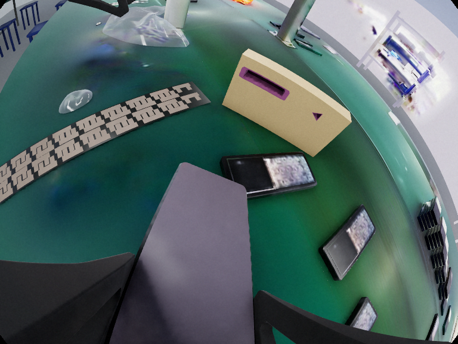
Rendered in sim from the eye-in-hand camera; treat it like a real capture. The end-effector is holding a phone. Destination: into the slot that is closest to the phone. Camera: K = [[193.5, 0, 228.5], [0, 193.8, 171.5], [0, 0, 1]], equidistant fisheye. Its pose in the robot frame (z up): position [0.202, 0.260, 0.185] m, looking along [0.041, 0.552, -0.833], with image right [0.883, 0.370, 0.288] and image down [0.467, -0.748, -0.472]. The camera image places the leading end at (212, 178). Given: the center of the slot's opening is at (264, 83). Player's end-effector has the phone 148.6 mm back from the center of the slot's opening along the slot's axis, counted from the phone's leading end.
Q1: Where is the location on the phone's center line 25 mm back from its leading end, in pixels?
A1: (208, 199)
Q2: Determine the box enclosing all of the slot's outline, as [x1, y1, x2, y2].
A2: [243, 69, 285, 97]
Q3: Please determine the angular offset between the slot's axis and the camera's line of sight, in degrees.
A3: 28
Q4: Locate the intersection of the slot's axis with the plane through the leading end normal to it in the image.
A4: (213, 173)
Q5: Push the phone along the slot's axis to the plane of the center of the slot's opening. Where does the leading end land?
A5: (262, 88)
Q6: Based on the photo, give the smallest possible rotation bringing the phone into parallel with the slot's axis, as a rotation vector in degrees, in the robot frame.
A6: [29, 0, -10]
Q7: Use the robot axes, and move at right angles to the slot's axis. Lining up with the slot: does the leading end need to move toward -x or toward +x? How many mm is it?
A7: 1.0 mm -x
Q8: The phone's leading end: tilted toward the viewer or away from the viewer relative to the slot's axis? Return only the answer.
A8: away
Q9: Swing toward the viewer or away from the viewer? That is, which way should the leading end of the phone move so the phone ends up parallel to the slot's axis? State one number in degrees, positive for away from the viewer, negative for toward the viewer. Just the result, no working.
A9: -29
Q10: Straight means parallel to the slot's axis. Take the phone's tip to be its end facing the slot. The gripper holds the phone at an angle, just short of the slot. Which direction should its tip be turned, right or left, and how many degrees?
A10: Right, 9 degrees
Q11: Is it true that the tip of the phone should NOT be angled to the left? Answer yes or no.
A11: yes
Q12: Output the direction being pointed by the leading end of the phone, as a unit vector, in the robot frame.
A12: [-0.17, 0.86, -0.48]
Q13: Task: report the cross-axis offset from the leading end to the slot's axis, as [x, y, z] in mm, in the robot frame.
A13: [-1.0, 0.0, 7.2]
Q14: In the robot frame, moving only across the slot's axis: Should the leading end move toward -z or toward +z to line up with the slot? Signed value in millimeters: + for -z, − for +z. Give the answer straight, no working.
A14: -7.2
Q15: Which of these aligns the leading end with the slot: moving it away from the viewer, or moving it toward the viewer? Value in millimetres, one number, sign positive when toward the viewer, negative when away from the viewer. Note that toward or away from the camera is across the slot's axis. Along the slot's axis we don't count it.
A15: +7.2
